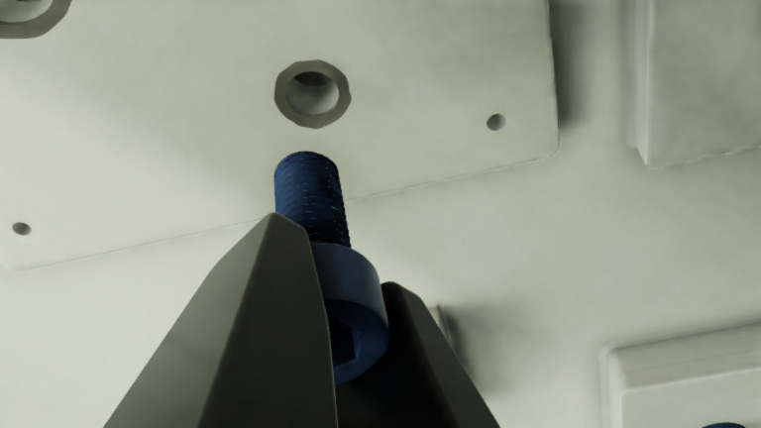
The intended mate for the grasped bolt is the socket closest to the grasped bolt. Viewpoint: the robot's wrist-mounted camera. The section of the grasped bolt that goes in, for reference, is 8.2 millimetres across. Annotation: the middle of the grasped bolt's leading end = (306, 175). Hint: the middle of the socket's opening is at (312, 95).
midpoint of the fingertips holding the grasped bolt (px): (302, 276)
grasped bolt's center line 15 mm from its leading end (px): (314, 254)
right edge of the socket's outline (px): (339, 96)
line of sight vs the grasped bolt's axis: 35.3°
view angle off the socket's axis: 32.1°

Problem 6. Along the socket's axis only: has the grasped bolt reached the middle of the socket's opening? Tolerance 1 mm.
no
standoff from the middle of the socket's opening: 29.7 mm
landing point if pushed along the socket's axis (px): (312, 58)
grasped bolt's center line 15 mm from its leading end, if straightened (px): (301, 260)

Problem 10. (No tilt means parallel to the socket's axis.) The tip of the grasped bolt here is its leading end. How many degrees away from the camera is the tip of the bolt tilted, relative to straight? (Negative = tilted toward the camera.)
3.6°

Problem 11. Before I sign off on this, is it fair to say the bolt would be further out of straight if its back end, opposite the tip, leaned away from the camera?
No

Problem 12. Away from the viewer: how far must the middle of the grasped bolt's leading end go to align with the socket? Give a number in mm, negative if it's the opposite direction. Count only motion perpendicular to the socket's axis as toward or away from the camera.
6.7

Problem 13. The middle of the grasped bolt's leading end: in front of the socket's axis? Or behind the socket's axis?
in front

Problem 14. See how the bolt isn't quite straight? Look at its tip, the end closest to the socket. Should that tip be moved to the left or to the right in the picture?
Right
